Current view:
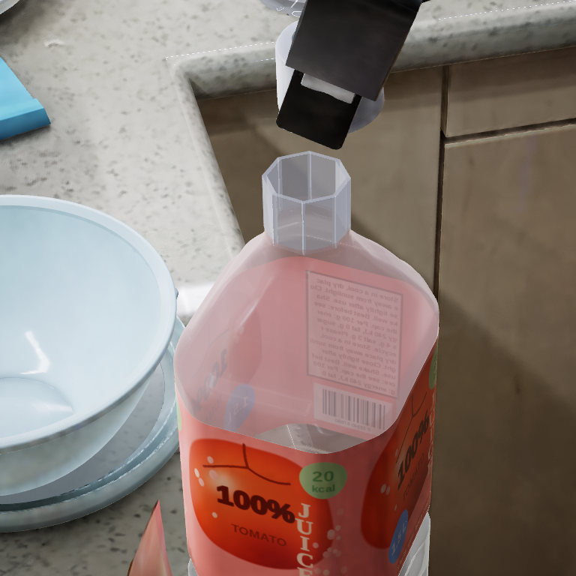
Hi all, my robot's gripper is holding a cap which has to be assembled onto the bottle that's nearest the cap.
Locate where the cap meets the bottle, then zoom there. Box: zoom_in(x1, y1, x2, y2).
zoom_in(210, 40, 420, 250)
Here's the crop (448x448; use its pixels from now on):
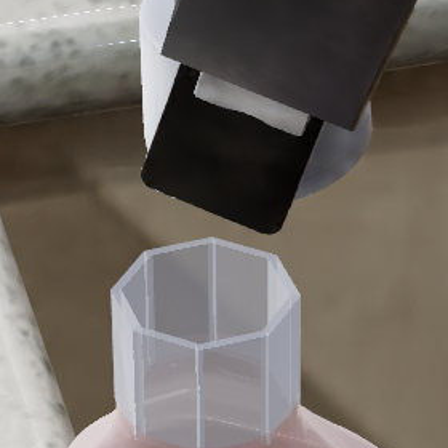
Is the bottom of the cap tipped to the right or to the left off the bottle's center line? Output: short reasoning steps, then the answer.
Bottom at [259, 134]
10 mm back along its center line: [252, 79]
If it were straight, that would be at [258, 75]
The difference has a component of 6.3 px to the left
At about 7.05 px/mm, that's 6.3 / 7.05 = 0.9 mm
Its rear end leans asin(0.9 / 10) = 5° that way, so its bottom points to the right
=> Right
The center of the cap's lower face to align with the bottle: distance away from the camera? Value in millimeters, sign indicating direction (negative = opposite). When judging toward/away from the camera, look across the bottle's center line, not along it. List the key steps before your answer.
Bottom at [259, 134], bottle at [205, 292]
Gap along the axis ≈ 19.4 mm
Pushed straight on, it lands at [259, 244]
Its miss has a component of 47.8 px further from the camera
Scale that way ≈ 4.07 px/mm
Offset = 47.8 / 4.07 = 11.7 mm
=> -11.7
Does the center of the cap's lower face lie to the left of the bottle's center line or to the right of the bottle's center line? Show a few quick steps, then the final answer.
Bottom at [259, 134], bottle at [205, 292]
Gap along the axis ≈ 19.4 mm
Pushed straight on, it lands at [259, 244]
Its miss has a component of 54.1 px to the right
Scale that way ≈ 6.85 px/mm
Offset = 54.1 / 6.85 = 7.9 mm
=> Right
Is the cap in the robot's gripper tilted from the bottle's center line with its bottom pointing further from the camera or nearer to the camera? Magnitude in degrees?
Further, 5°
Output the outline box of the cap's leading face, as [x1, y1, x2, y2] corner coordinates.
[147, 63, 371, 208]
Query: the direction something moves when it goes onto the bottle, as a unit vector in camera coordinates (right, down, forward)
[0.02, 0.76, 0.65]
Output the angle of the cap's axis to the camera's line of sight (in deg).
51°
